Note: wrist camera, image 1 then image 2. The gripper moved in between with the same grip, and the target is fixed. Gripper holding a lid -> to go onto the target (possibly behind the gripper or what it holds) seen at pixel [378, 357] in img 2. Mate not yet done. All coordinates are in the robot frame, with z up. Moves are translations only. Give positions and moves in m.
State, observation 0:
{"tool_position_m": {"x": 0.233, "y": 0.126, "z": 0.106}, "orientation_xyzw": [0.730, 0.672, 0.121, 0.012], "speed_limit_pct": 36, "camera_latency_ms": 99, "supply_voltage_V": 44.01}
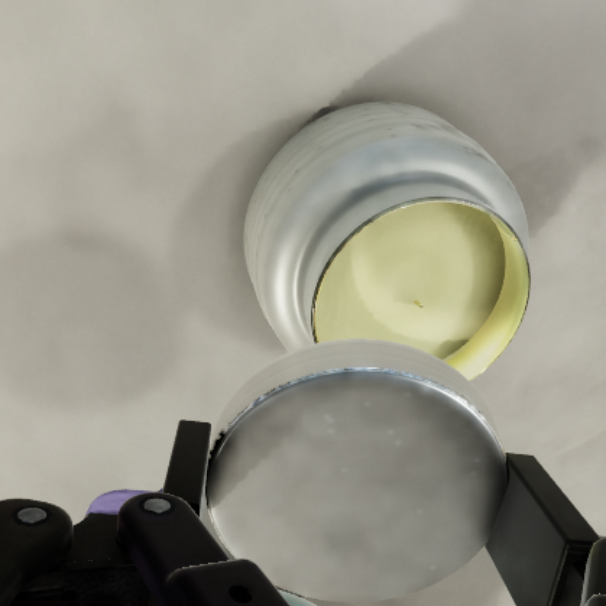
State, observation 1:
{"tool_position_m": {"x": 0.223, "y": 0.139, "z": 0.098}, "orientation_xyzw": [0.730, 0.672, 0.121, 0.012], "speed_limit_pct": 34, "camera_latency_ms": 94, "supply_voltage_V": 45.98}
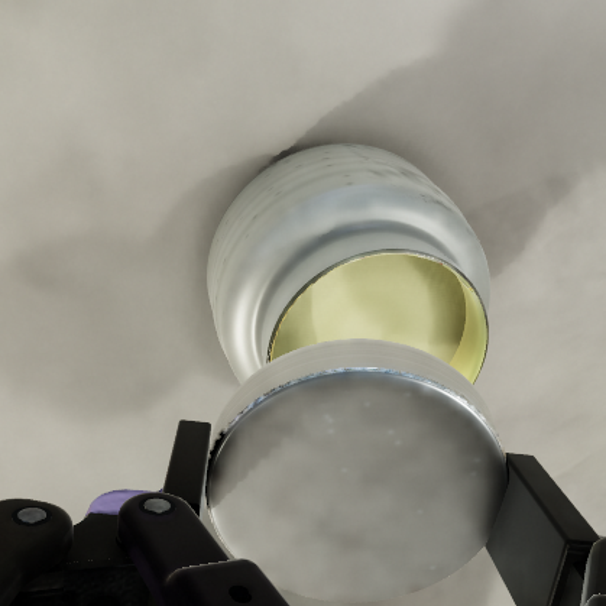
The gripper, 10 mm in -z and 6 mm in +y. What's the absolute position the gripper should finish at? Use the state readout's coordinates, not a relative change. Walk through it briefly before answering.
Now at {"x": 0.223, "y": 0.139, "z": 0.098}
Move by {"x": 0.000, "y": 0.006, "z": -0.010}
x: 0.223 + 0.000 = 0.223
y: 0.139 + 0.006 = 0.145
z: 0.098 - 0.010 = 0.088
=> {"x": 0.223, "y": 0.145, "z": 0.088}
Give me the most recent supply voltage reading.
45.98 V
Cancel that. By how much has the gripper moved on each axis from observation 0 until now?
{"x": -0.010, "y": 0.013, "z": -0.008}
